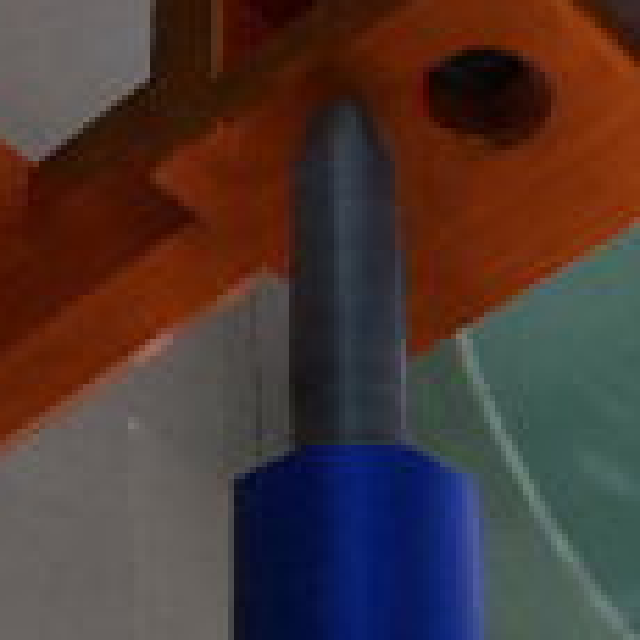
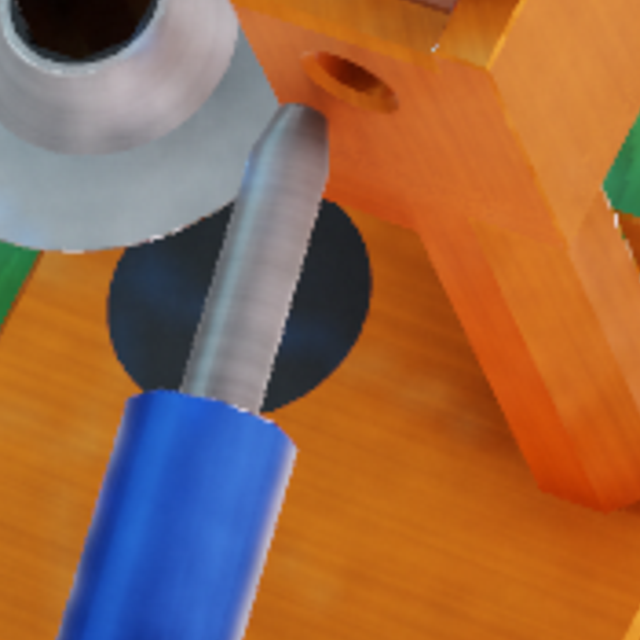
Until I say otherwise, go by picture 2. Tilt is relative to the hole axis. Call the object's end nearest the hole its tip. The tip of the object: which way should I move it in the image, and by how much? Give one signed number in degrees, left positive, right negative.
-10°

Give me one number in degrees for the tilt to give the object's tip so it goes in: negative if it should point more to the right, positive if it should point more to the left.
-10°

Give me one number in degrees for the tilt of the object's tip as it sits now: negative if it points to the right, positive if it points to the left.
+10°

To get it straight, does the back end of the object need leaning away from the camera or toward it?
Toward the camera

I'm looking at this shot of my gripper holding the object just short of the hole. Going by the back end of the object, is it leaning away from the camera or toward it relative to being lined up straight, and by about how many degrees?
Away from the camera, 3°

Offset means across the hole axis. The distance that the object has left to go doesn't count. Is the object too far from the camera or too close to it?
Too far from the camera, by 7.7 mm.

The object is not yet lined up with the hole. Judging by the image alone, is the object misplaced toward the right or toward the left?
Toward the left

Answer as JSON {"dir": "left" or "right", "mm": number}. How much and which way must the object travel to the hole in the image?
{"dir": "right", "mm": 2.0}

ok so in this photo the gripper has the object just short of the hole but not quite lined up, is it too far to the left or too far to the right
too far to the left
